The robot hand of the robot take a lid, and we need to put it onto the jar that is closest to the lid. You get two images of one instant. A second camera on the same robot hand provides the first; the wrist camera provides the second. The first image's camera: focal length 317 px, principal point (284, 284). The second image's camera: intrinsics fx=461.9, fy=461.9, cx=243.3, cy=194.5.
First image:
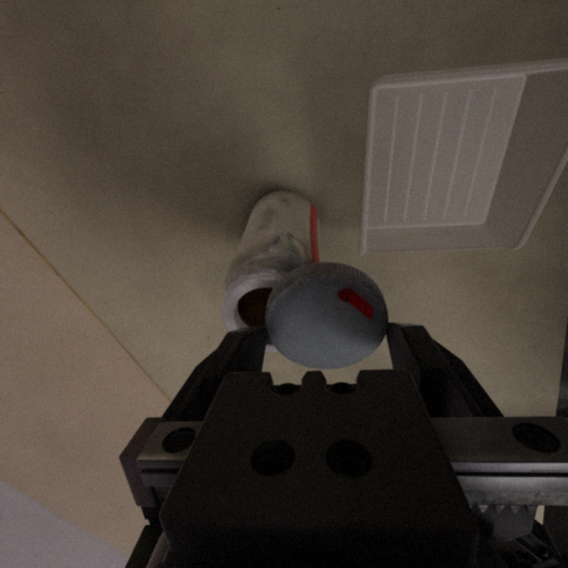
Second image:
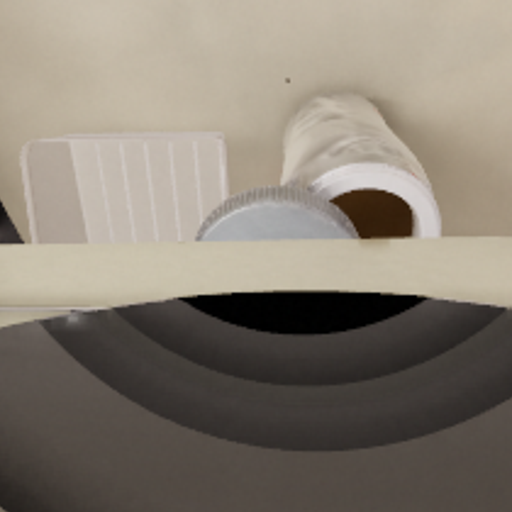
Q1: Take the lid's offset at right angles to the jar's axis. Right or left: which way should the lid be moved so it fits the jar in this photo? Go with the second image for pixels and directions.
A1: right

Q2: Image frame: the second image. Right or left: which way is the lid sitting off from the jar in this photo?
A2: left

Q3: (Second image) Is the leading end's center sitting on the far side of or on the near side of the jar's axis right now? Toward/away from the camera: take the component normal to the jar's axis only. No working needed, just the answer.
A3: far side

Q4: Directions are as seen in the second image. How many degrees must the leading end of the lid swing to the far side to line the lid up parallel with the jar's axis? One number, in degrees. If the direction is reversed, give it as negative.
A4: 2.9

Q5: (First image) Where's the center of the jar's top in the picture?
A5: (268, 319)

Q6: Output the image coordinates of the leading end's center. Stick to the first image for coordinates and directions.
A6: (324, 313)

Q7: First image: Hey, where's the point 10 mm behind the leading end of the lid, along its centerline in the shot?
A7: (325, 328)

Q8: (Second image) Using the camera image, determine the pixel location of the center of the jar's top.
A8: (363, 240)

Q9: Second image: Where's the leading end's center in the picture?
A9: (276, 261)

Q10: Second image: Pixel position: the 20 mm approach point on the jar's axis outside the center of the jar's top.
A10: (374, 277)

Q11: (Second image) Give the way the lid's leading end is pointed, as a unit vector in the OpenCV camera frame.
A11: [0.09, -0.43, 0.90]

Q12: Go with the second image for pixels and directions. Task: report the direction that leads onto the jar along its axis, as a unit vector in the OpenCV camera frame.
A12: [0.10, -0.38, 0.92]

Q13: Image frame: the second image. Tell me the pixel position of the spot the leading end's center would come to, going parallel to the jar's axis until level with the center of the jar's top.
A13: (277, 255)

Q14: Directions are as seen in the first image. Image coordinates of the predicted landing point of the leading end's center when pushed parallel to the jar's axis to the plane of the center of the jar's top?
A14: (324, 308)
